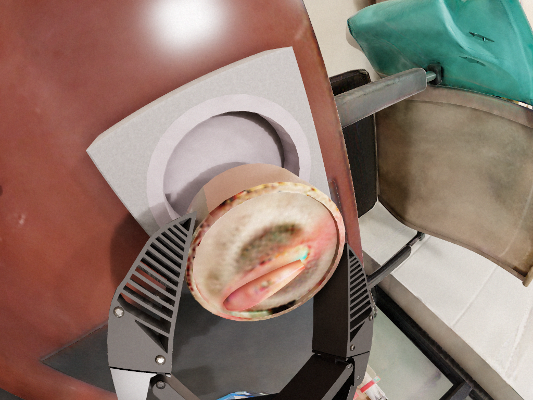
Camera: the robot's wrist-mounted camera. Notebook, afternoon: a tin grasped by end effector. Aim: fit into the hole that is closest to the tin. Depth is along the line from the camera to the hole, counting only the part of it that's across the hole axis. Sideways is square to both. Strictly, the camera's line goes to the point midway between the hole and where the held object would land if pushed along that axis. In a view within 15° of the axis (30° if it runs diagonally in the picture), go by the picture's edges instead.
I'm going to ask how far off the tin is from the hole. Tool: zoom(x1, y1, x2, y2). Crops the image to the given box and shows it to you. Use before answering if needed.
zoom(100, 50, 410, 360)
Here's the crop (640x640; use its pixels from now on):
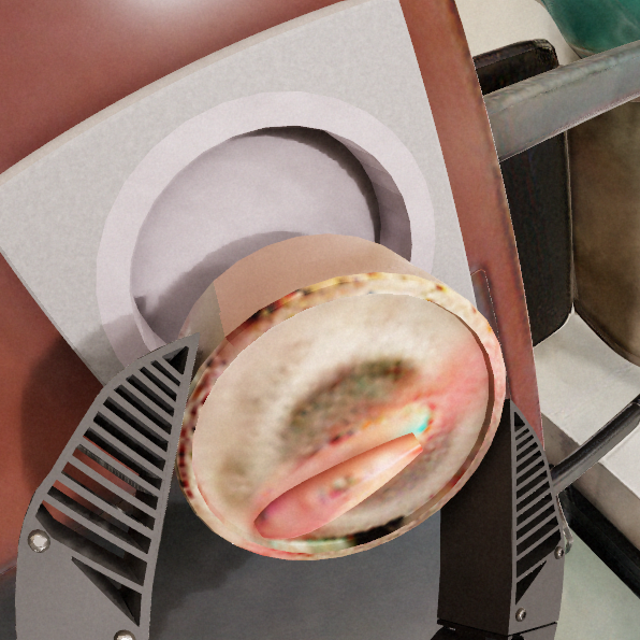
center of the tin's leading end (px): (315, 372)
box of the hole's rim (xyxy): [130, 126, 411, 401]
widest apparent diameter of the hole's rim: 298 px
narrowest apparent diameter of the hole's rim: 257 px
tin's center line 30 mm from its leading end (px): (352, 438)
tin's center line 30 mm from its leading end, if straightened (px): (366, 442)
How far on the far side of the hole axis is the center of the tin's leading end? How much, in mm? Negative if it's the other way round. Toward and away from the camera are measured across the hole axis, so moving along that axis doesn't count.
24.0
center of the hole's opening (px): (282, 278)
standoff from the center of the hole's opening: 9.4 mm
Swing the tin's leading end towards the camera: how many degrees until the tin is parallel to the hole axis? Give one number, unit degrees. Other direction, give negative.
8
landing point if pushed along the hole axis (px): (302, 354)
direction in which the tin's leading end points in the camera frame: [-0.32, -0.39, 0.86]
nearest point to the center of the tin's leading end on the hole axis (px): (295, 293)
